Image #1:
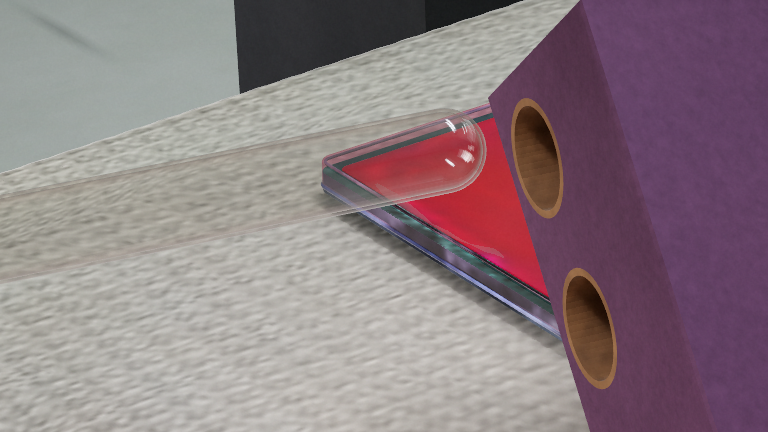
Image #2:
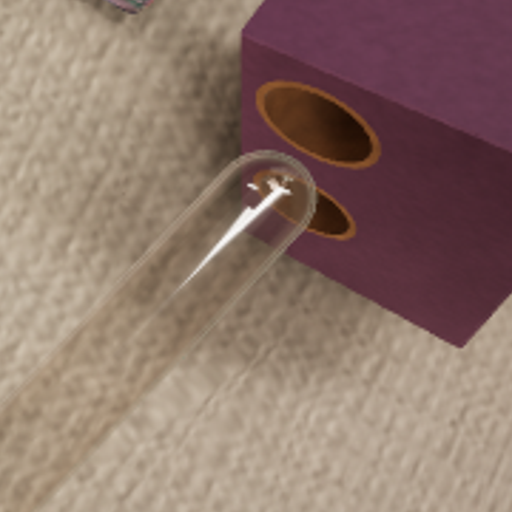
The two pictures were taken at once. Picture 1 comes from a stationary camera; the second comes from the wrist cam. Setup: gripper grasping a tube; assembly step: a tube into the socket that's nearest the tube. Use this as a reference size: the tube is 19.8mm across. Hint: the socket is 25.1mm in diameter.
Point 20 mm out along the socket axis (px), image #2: (262, 198)
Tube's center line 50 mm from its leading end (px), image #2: (131, 339)
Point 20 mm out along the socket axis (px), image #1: (458, 175)
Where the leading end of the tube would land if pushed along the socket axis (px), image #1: (533, 132)
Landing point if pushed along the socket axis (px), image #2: (330, 118)
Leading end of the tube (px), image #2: (295, 165)
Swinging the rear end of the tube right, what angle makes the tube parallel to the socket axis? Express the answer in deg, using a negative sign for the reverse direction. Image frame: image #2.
7
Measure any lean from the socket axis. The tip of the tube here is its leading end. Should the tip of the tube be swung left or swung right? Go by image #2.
It should be swung left.
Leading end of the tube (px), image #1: (484, 142)
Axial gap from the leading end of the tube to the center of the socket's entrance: 12.7 mm
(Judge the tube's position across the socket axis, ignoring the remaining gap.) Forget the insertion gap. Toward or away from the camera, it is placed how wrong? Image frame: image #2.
Too much toward the camera
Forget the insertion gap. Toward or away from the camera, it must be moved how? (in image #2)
Away from the camera
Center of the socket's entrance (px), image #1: (536, 158)
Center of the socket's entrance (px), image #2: (315, 125)
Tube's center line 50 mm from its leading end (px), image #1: (277, 184)
